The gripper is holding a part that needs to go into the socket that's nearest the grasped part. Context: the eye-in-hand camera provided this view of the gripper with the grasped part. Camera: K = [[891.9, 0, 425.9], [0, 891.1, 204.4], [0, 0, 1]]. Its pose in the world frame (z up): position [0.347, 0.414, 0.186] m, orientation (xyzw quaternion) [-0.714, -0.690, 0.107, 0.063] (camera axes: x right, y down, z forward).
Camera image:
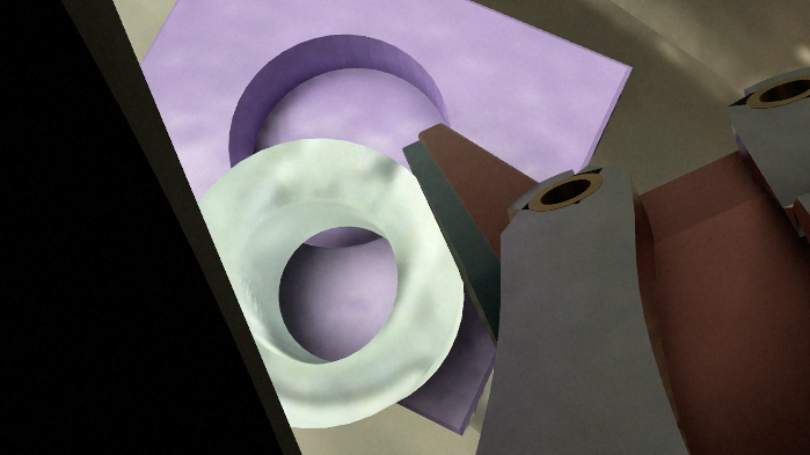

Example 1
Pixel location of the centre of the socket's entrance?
[338, 137]

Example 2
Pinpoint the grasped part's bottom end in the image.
[345, 293]

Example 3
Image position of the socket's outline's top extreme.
[341, 34]

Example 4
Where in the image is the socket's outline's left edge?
[228, 140]

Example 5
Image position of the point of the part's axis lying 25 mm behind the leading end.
[317, 280]

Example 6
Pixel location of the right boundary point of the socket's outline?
[450, 135]

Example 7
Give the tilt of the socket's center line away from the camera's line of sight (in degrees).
20°

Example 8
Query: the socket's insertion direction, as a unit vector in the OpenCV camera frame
[0.06, 0.24, 0.97]

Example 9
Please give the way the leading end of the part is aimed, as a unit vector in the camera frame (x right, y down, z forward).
[0.06, 0.17, 0.98]

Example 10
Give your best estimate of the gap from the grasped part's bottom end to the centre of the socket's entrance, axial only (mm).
11.2 mm

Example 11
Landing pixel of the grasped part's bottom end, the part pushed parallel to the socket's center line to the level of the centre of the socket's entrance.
[355, 302]

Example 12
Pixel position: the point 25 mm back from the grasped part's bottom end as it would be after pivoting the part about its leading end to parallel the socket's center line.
[317, 267]

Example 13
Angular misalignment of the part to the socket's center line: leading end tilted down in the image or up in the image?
up

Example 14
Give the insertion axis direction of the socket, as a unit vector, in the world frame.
[0.00, 0.00, -1.00]

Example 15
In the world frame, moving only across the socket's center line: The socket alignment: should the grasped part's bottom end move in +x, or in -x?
-x

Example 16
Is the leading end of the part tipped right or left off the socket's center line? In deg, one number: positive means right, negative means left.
0

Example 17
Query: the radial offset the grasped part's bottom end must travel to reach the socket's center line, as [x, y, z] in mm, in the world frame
[-30.2, -2.9, 0.0]

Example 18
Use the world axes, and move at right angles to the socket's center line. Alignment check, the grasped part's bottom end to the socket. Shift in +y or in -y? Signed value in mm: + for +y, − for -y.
-2.9

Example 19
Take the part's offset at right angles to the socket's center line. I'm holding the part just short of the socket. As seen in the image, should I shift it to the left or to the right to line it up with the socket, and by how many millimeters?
To the left, 3.7 mm

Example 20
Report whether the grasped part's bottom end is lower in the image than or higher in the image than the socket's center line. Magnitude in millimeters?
lower, 30.1 mm

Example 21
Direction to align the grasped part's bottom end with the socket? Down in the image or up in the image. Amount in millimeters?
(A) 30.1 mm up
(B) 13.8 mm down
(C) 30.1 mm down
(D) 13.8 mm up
A
